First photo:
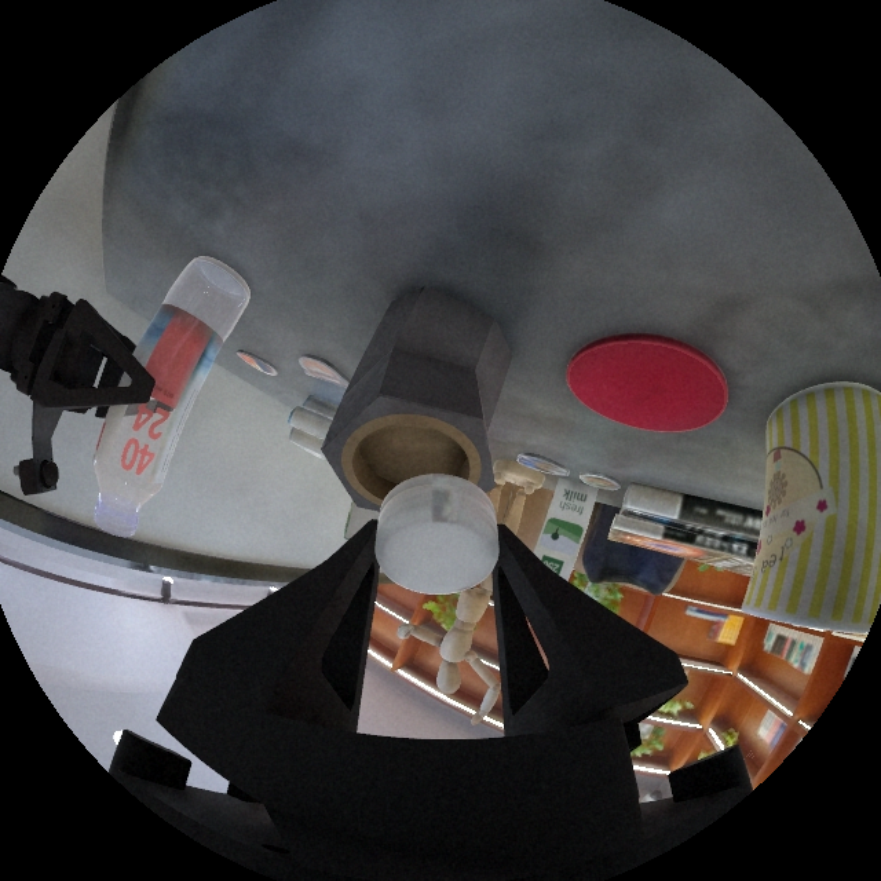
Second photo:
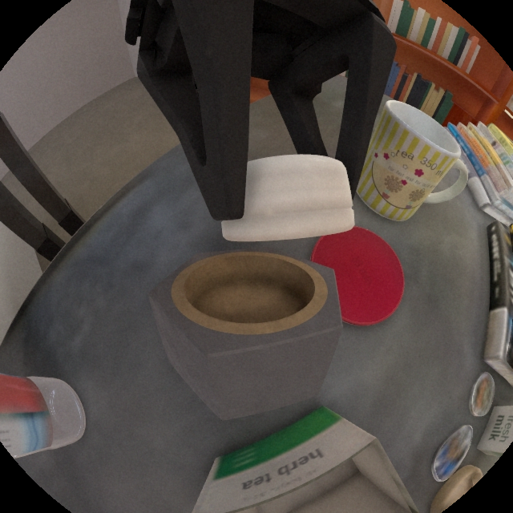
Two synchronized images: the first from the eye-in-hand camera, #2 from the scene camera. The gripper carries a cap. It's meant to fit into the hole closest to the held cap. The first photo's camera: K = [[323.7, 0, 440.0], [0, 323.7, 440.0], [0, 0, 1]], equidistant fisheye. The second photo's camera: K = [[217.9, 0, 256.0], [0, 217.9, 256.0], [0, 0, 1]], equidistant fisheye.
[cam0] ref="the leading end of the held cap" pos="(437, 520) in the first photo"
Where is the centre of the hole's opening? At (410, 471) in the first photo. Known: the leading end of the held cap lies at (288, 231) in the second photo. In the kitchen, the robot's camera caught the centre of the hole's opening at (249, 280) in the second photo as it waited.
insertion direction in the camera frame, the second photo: [-0.01, 0.92, 0.39]
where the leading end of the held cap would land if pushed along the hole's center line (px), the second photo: (285, 281)
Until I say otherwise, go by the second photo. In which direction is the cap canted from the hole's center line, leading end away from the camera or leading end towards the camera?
towards
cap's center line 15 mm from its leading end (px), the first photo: (437, 549)
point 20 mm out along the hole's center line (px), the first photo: (406, 512)
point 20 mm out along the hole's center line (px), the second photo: (249, 225)
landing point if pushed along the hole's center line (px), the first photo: (438, 483)
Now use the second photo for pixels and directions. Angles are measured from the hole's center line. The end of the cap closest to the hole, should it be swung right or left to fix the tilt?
It should be swung left.
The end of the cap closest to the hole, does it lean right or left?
It leans right.
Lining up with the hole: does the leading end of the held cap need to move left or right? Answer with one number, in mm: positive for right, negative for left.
-12.6
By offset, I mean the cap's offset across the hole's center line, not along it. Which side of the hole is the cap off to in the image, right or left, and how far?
Right, 12.6 mm
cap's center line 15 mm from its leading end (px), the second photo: (284, 185)
